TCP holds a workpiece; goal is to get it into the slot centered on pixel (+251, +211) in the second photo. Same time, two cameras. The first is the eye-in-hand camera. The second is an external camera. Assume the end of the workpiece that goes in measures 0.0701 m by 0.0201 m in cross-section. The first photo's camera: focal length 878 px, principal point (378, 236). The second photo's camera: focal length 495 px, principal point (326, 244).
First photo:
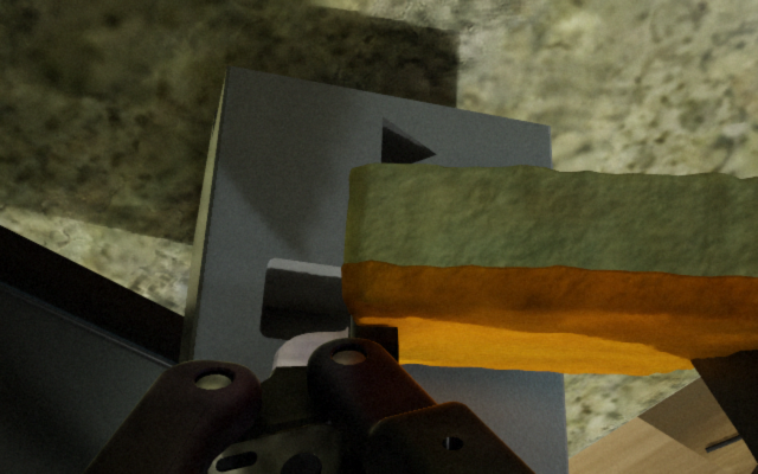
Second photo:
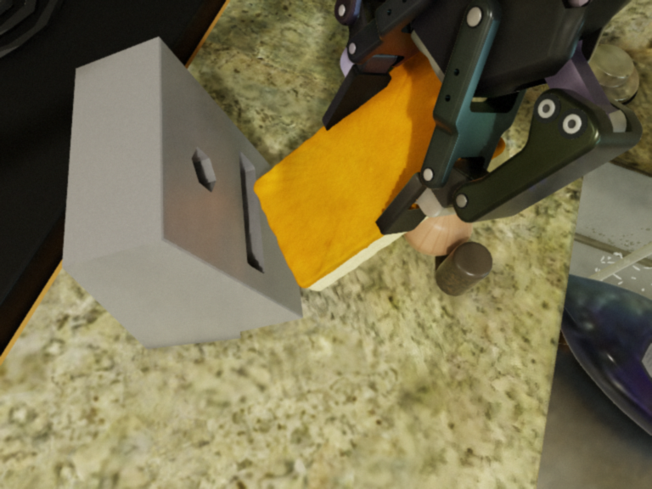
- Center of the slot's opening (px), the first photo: (395, 313)
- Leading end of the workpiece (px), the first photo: (513, 333)
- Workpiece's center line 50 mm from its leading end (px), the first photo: (541, 307)
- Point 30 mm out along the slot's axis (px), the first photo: (430, 274)
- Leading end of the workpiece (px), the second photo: (281, 238)
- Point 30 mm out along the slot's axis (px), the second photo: (299, 197)
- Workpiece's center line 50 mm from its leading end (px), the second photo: (356, 183)
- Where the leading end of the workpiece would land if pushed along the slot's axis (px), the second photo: (248, 247)
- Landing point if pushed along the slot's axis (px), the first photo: (484, 354)
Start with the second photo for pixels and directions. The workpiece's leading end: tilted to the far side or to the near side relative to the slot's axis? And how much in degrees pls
Far side, 4°
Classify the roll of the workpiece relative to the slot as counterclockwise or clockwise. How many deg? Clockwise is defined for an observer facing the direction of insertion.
Counterclockwise, 1°
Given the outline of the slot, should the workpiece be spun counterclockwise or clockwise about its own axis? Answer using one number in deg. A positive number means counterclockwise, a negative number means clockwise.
-1
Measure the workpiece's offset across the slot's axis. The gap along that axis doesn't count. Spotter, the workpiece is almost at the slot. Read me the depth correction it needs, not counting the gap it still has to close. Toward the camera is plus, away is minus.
-19.5 mm
